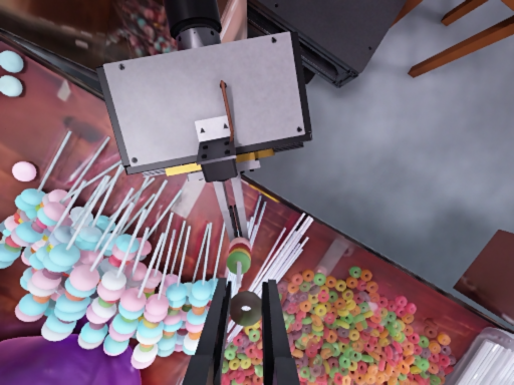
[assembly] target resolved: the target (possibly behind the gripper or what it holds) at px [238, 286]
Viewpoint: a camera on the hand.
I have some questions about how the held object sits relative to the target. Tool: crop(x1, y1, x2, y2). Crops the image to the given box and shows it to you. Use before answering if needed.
crop(190, 230, 300, 340)
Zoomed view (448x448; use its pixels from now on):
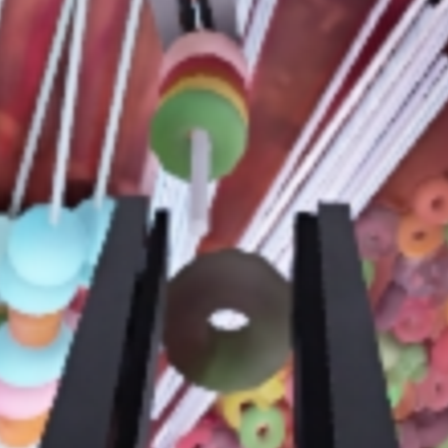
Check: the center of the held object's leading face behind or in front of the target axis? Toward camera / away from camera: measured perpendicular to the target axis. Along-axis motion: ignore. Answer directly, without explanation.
in front
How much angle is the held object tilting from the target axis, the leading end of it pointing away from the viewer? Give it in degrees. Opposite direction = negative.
-1
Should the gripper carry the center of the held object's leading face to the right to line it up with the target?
no
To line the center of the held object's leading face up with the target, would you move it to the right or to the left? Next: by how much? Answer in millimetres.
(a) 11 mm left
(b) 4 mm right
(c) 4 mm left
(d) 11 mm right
c
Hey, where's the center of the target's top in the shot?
(198, 229)
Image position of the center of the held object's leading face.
(229, 301)
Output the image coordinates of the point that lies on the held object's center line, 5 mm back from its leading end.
(228, 325)
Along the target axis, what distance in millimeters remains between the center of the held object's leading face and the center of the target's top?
23 mm
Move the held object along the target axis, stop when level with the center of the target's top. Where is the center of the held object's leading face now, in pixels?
(225, 212)
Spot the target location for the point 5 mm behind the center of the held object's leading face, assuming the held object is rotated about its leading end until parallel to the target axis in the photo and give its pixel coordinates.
(230, 325)
